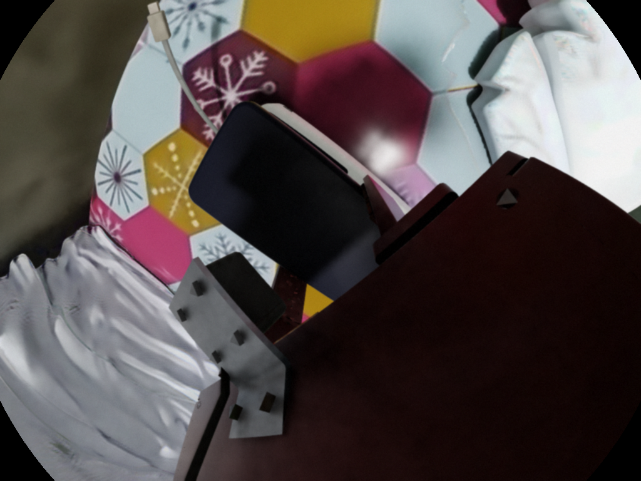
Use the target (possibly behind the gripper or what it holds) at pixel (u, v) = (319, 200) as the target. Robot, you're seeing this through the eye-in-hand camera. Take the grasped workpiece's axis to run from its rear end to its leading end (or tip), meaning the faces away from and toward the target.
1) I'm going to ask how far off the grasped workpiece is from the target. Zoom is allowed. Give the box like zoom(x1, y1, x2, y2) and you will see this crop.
zoom(100, 10, 440, 350)
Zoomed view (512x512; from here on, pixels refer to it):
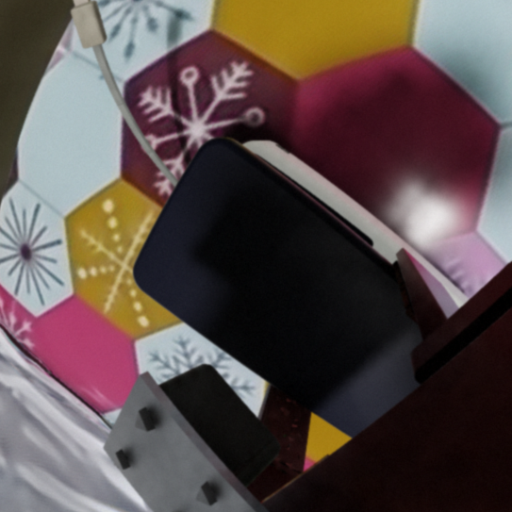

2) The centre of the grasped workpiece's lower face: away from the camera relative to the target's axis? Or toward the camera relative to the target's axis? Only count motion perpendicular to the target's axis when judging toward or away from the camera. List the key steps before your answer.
Leading end at (318, 317), target at (330, 287)
Gap along the axis ≈ 25.7 mm
Pushed straight on, it lands at (326, 292)
Its miss has a component of 6.1 px away from the camera
Scale that way ≈ 2.0 px/mm
Offset = 6.1 / 2.0 = 3.0 mm
Answer: away

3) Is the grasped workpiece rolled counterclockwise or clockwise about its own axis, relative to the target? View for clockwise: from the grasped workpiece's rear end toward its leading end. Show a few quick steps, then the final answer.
Across its leading end, its midline runs from (170, 205) to (441, 413)
Matched to the target, that would run from (166, 211) to (446, 409)
So it's rolled about 2° clockwise
Answer: clockwise

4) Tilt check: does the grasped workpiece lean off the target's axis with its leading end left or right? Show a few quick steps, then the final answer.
Leading end at (318, 317)
10 mm back along its center line: (315, 329)
If it were straight, that would be at (314, 329)
The difference has a component of 0.8 px right
At about 2.67 px/mm, that's 0.8 / 2.67 = 0.3 mm
Its rear end leans asin(0.3 / 10) = 2° that way, so its leading end points left
Answer: left

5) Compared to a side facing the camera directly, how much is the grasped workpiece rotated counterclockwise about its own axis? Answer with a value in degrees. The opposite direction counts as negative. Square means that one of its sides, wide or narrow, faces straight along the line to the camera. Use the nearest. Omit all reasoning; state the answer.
-26

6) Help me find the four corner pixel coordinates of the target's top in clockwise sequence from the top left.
(245, 140), (482, 329), (395, 405), (178, 252)

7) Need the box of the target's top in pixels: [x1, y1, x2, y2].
[178, 140, 482, 405]

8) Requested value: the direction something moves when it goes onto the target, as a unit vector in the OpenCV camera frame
[0.11, -0.52, 0.85]

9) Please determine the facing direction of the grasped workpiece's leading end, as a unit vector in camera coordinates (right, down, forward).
[0.08, -0.51, 0.86]

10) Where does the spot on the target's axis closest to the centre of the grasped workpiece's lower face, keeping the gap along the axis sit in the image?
(323, 311)
